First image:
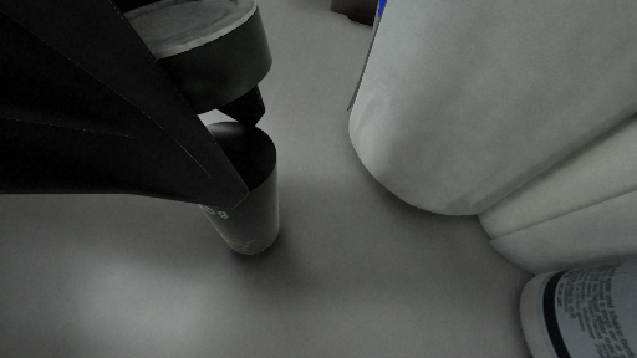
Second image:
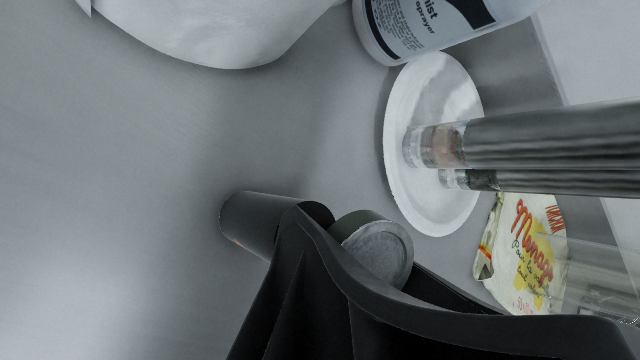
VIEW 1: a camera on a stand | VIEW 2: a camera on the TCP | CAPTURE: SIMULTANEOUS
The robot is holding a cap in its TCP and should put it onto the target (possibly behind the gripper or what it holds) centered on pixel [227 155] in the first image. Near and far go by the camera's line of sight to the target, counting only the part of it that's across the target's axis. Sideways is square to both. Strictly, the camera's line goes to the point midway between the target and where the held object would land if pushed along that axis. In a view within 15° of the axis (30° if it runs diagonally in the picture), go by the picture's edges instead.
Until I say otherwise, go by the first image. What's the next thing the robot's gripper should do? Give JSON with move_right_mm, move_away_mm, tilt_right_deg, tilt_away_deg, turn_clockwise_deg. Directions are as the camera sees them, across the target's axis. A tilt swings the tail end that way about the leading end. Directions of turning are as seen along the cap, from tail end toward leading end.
{"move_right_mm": -0.3, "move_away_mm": 0.1, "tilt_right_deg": 11, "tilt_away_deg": -11, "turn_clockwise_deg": 0}
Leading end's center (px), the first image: (200, 73)
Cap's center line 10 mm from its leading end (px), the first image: (176, 31)
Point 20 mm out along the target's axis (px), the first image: (214, 118)
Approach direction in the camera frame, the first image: [-0.14, 0.53, 0.84]
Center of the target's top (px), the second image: (308, 238)
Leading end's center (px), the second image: (356, 254)
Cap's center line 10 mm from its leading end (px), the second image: (370, 266)
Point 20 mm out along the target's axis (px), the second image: (332, 247)
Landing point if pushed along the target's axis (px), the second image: (308, 238)
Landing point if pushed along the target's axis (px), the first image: (228, 155)
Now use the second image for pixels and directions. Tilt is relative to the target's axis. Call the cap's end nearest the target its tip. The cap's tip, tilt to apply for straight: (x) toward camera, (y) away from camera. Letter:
x
